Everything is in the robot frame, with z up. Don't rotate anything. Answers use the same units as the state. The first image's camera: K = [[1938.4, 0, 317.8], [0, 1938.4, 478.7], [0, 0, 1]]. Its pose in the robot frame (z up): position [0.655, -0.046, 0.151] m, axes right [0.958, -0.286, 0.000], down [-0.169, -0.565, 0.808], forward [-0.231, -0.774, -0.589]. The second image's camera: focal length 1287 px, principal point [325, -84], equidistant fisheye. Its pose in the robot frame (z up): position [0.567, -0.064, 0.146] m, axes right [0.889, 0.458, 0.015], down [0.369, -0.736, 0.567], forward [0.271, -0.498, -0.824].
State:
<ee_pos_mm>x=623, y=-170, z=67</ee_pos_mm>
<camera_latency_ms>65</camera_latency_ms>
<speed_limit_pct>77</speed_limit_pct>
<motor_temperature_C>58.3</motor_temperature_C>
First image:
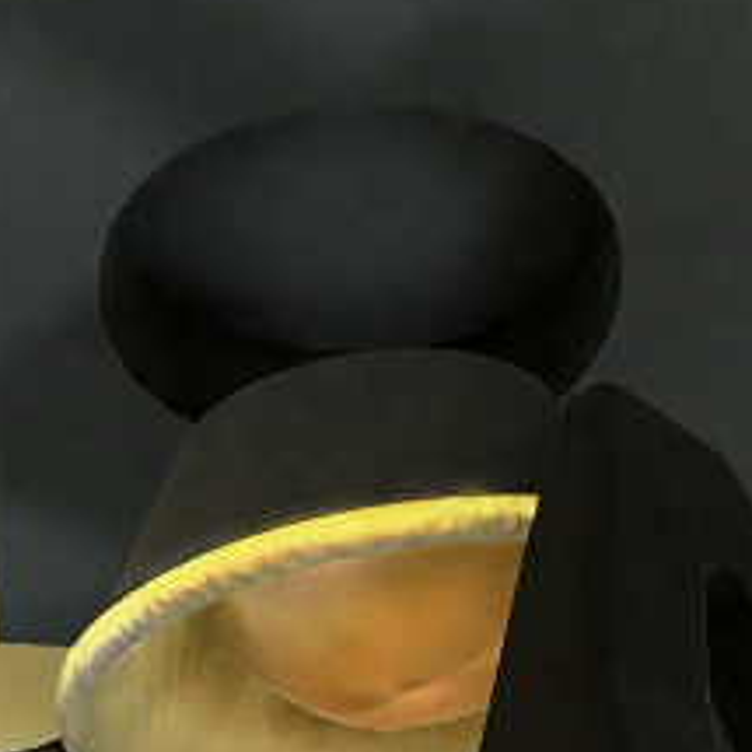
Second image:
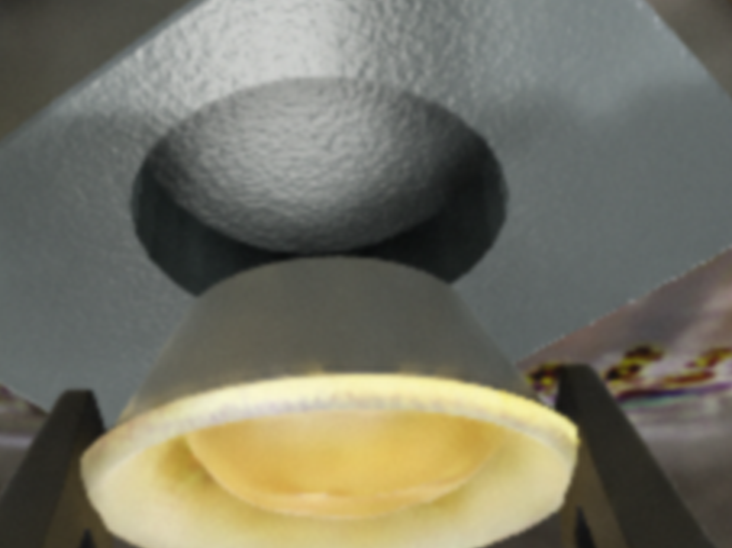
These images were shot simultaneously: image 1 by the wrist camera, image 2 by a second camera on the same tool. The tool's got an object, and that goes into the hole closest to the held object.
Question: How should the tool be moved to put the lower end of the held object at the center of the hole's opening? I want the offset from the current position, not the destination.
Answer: x=0, y=-1, z=-17
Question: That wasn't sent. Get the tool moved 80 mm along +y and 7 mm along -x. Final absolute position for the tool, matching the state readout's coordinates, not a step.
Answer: x=616, y=-90, z=67
